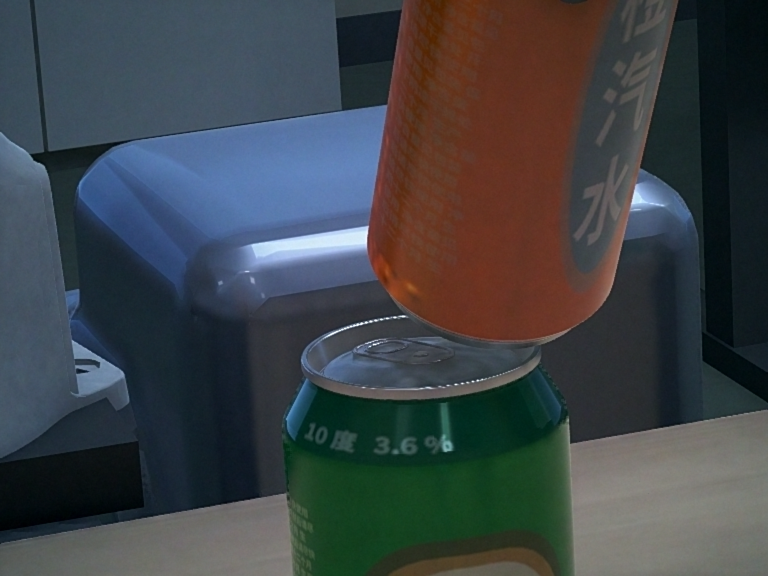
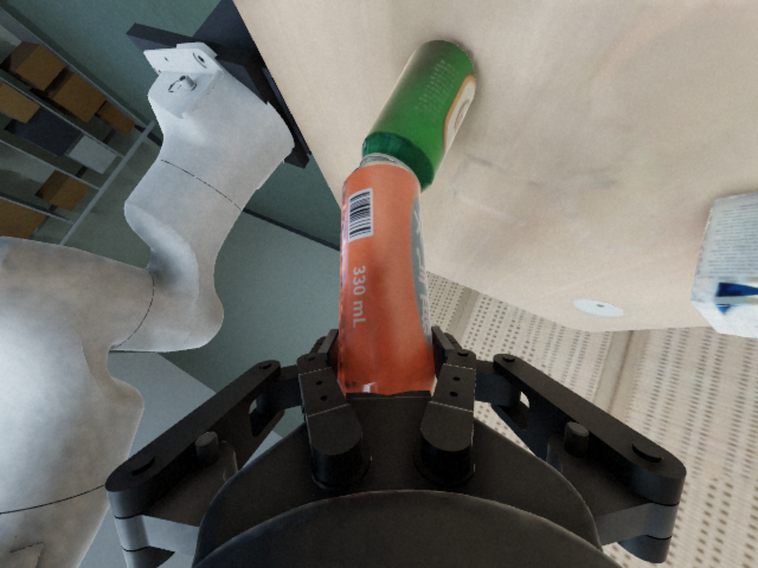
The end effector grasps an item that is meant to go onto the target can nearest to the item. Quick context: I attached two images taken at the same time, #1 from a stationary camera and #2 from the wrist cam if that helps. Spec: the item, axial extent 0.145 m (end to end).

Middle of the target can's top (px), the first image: [420, 349]
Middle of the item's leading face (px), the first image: [486, 278]
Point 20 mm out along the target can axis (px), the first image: [415, 265]
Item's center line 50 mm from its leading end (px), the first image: [519, 107]
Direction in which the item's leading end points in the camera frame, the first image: [-0.12, 0.74, 0.67]
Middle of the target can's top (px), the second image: [388, 182]
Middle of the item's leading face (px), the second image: [380, 185]
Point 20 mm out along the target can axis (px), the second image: [378, 202]
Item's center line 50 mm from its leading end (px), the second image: [382, 246]
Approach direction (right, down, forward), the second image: [0.43, -0.89, 0.17]
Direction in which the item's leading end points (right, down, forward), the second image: [-0.02, -0.96, 0.27]
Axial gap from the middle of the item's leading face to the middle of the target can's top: 14.8 mm
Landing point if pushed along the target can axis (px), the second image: [388, 169]
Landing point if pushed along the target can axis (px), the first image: [489, 340]
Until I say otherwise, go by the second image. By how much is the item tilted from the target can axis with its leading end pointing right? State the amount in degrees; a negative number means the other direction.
-24
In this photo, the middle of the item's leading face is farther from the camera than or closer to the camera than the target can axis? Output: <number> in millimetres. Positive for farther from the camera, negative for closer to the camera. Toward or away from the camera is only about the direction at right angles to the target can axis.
-15.6
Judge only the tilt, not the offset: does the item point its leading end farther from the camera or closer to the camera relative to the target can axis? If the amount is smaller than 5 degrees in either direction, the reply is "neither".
Farther
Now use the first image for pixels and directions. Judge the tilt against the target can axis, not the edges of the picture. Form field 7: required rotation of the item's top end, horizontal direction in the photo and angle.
Left, 10°
